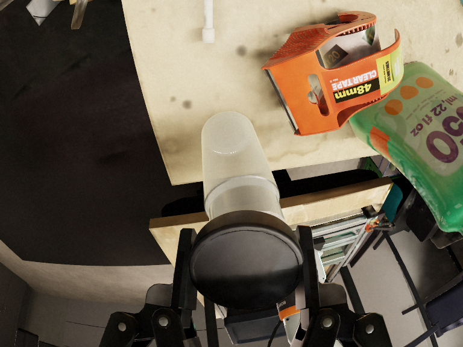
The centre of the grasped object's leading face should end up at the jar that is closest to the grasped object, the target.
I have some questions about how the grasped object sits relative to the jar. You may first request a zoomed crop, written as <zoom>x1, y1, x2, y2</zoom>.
<zoom>160, 140, 320, 300</zoom>
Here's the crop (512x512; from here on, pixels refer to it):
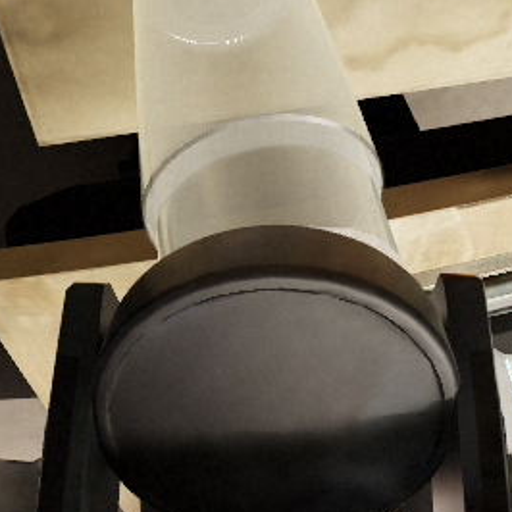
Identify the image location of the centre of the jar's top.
(285, 303)
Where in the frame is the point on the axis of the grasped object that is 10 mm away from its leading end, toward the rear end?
(275, 421)
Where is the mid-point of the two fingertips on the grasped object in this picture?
(275, 288)
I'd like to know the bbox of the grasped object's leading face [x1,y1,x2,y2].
[104, 223, 446, 492]
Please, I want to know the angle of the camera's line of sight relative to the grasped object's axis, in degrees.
38
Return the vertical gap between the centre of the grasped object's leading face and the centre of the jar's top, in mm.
16.1
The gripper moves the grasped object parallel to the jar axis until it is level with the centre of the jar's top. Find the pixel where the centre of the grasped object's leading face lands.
(259, 289)
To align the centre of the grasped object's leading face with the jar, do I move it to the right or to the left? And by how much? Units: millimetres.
3.8 mm right
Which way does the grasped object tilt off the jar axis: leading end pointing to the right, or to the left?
right
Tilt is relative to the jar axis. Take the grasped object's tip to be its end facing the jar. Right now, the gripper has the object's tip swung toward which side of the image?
Right
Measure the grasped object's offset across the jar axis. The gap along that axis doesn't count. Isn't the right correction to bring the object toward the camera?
No
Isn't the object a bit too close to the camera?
Yes
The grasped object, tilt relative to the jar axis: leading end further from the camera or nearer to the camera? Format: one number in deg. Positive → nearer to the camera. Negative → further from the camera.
-27
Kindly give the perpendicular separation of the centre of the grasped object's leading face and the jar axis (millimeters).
7.0
